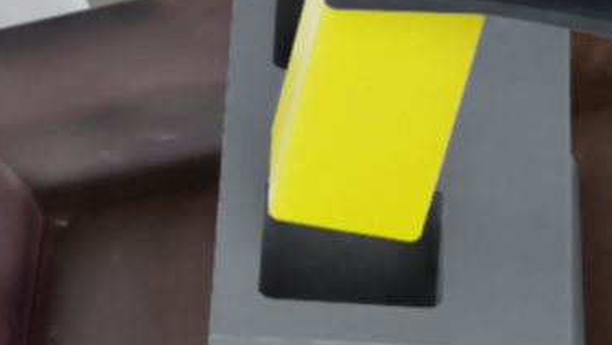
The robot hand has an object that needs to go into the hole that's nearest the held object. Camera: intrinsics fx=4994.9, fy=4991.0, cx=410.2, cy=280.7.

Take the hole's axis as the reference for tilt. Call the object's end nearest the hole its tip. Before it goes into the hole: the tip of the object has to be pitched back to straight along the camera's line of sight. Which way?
Away from the lens
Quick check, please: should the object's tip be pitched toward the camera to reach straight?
No
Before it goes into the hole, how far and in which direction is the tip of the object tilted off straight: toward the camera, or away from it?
2.8° toward the camera
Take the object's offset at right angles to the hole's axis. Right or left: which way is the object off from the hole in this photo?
It's off to the left.
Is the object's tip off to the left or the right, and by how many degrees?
The left, 8.2°
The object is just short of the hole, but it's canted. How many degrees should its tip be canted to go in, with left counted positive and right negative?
-8.2°
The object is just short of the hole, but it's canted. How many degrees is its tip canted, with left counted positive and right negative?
+8.2°
